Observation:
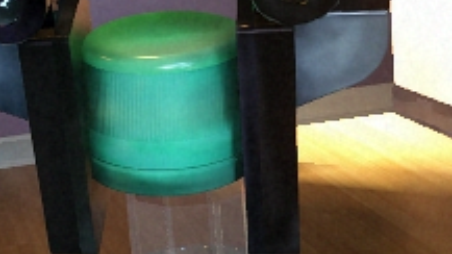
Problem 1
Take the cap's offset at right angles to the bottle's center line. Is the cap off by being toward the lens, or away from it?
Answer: Toward the lens, 2.8 mm.

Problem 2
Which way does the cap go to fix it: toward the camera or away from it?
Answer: Away from the camera, 2.8 mm.

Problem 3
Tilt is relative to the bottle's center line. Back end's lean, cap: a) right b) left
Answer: a

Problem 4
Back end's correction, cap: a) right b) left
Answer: b

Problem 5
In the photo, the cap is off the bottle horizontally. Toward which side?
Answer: The left side

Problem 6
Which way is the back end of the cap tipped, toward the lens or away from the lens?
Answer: Toward the lens

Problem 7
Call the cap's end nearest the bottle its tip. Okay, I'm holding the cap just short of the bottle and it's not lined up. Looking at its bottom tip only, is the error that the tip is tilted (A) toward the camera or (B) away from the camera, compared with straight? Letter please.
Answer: B
